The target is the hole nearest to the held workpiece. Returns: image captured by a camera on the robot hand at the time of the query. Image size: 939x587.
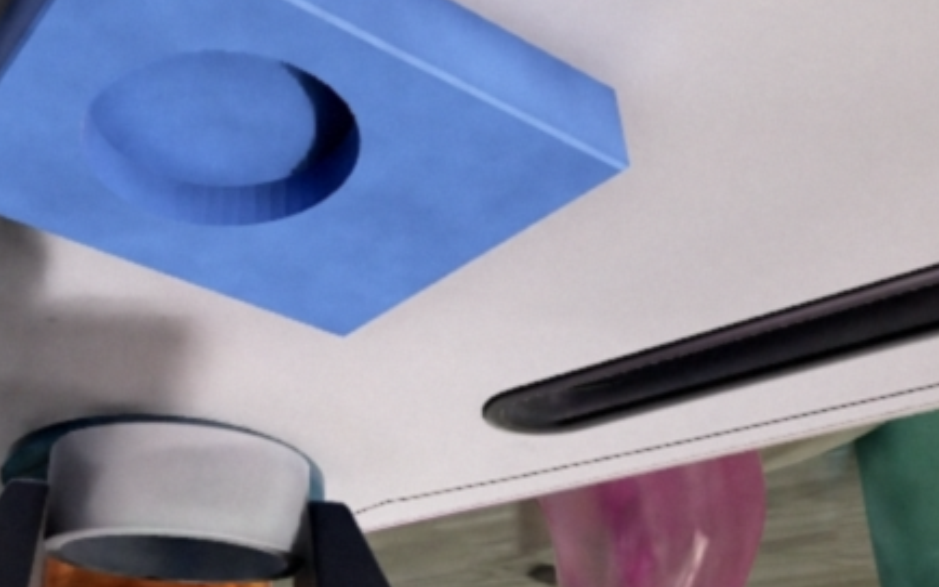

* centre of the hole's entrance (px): [218, 148]
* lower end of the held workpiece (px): [179, 461]
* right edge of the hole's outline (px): [358, 156]
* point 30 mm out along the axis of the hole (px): [205, 392]
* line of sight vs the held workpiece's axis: 74°
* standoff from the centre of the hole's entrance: 33 mm
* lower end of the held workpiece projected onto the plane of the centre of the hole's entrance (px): [196, 206]
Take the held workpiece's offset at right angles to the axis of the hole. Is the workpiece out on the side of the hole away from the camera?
Yes
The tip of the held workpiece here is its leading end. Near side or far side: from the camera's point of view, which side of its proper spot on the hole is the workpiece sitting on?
Far side
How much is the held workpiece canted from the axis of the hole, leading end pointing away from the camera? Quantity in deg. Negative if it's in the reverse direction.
-5
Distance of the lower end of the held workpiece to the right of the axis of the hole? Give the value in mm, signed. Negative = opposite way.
-2
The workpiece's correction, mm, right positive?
2 mm
